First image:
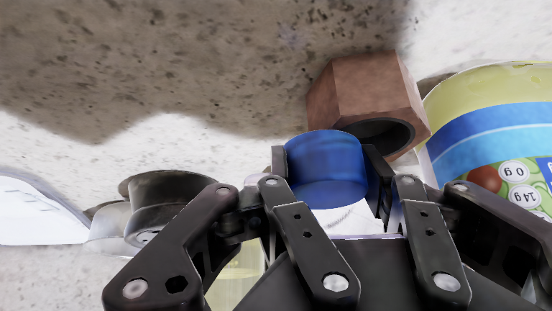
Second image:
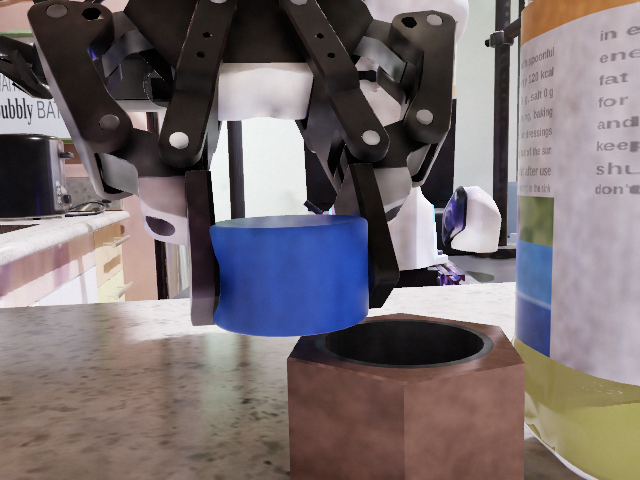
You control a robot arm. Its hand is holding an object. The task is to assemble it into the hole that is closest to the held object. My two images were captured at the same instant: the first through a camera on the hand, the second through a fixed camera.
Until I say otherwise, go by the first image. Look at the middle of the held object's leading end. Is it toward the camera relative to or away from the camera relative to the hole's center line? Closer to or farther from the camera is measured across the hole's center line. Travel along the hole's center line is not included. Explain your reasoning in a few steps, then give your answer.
The first image: leading end at (320, 149), hole at (370, 142)
The second image: leading end at (291, 316), hole at (402, 340)
Let g be the gap along the axis, d the offset away from the first image's camera, and s the offset to the right in the first image
s ≈ -26.7 mm
In the first image it looks -1.1 mm out along the axis: 0.88 g + 0.48 d + 0.04 s = -1.1
In the second image it looks 5.9 mm out along the axis: 0.96 g - 0.22 d + 0.16 s = 5.9
Solving: g = 7.5 mm, d = -13.7 mm
=> Toward
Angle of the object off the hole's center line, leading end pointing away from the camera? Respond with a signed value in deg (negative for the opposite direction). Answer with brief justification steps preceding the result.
Leading end at (320, 149)
20 mm back along its center line: (323, 184)
If it were straight, that would be at (324, 184)
The difference has a component of 0.1 px away from the camera
At about 0.8 px/mm, that's 0.1 / 0.8 = 0.1 mm
Its back end leans asin(0.1 / 20) = 0° that way
=> 0
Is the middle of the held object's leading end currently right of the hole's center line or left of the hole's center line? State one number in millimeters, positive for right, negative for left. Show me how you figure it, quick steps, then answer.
Leading end at (320, 149), hole at (370, 142)
Gap along the axis ≈ 7.4 mm
Pushed straight in, it lands at (318, 137)
Its miss has a component of 49.8 px left
Scale that way ≈ 1.86 px/mm
Offset = 49.8 / 1.86 = 26.8 mm
=> -26.8
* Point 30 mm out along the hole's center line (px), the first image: (380, 192)
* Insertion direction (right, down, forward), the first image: [-0.04, -0.88, 0.48]
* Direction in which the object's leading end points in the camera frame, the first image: [-0.02, -0.88, 0.47]
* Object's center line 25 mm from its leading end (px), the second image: (287, 224)
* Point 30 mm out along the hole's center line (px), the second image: (401, 230)
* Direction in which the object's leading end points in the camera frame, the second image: [0.03, 0.99, 0.12]
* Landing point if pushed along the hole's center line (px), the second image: (291, 343)
